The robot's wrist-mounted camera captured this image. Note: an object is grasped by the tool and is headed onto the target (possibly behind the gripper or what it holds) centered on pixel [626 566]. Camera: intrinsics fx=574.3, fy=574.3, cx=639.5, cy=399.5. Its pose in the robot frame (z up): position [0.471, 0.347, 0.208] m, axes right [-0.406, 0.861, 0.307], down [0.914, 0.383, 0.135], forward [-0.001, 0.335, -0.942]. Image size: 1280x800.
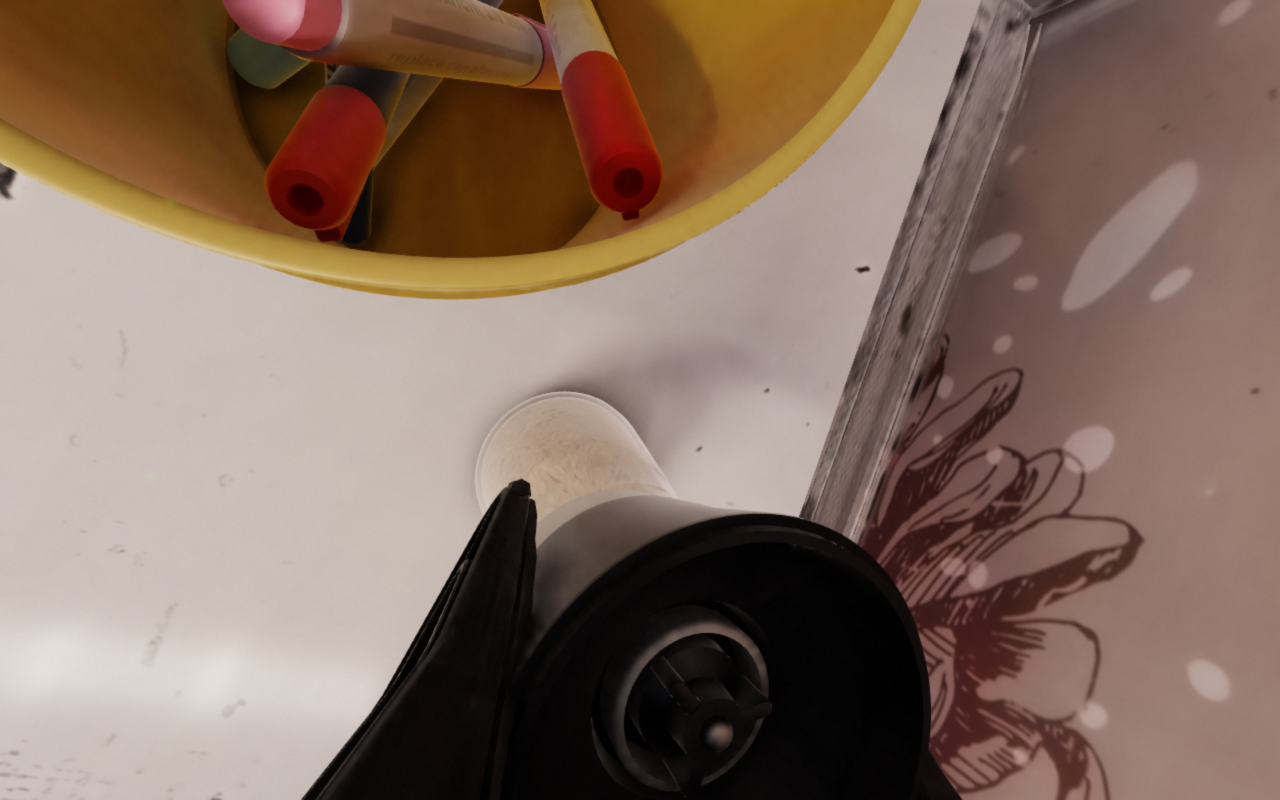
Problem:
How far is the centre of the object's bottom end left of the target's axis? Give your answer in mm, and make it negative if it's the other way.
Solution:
7
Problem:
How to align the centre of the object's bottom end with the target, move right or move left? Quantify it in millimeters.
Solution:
right, 7 mm
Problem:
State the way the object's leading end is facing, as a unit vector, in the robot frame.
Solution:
[0.09, 0.00, -1.00]
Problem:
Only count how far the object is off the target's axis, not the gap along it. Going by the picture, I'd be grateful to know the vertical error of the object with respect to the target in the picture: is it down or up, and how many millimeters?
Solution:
Down, 2 mm
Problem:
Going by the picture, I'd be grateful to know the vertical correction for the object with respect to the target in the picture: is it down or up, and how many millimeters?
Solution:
Up, 2 mm
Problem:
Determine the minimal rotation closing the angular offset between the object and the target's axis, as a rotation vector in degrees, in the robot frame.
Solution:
[0, 5, 0]
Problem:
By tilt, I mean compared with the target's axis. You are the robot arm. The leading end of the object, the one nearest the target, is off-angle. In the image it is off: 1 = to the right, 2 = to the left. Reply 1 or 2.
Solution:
2
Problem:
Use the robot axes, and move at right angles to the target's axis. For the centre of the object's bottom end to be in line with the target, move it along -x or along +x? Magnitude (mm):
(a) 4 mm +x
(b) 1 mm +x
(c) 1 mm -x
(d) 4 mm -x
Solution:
d
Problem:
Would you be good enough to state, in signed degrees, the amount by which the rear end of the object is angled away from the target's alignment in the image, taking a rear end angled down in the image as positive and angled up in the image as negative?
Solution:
-4.4°
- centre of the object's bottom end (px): (610, 597)
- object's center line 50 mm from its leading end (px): (722, 742)
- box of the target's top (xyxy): [539, 482, 705, 648]
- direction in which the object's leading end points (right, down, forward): [-0.34, -0.06, 0.94]
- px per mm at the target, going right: 4.2
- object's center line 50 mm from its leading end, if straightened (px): (708, 773)
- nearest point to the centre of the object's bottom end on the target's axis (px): (639, 585)
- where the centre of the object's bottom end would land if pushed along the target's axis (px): (598, 577)
